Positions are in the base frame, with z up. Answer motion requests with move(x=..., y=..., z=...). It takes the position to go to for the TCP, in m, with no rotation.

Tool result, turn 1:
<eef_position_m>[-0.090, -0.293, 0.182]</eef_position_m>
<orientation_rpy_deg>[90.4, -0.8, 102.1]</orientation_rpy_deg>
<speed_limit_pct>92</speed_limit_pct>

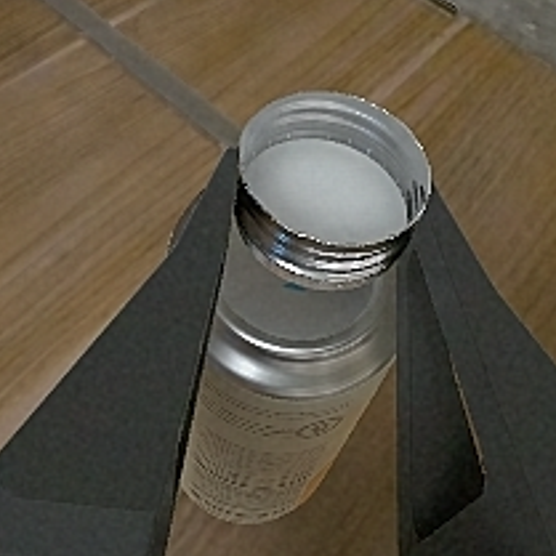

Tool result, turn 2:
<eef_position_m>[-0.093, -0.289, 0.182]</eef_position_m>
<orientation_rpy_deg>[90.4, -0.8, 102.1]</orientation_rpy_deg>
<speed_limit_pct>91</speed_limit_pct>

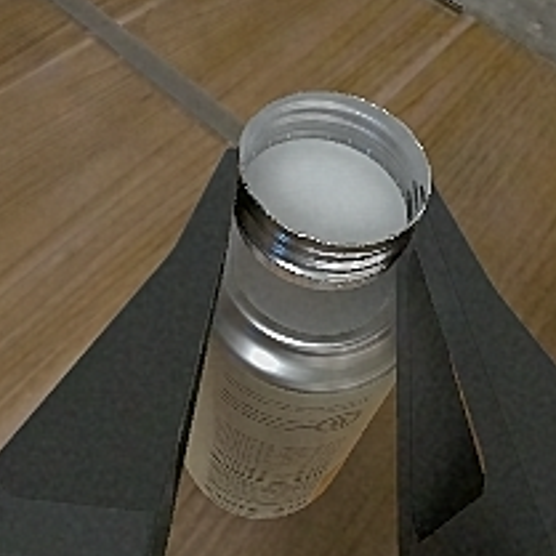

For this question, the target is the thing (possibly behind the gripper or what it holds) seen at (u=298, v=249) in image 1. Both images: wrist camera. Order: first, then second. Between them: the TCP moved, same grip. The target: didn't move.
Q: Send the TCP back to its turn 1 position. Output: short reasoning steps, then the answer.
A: Now at [-0.093, -0.289, 0.182]
Move by [0.003, -0.004, 0.000]
x: -0.093 + 0.003 = -0.090
y: -0.289 - 0.004 = -0.293
z: 0.182 + 0.000 = 0.182
So: move(x=-0.090, y=-0.293, z=0.182)
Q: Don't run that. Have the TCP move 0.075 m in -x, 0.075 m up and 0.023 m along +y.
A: move(x=-0.168, y=-0.266, z=0.257)
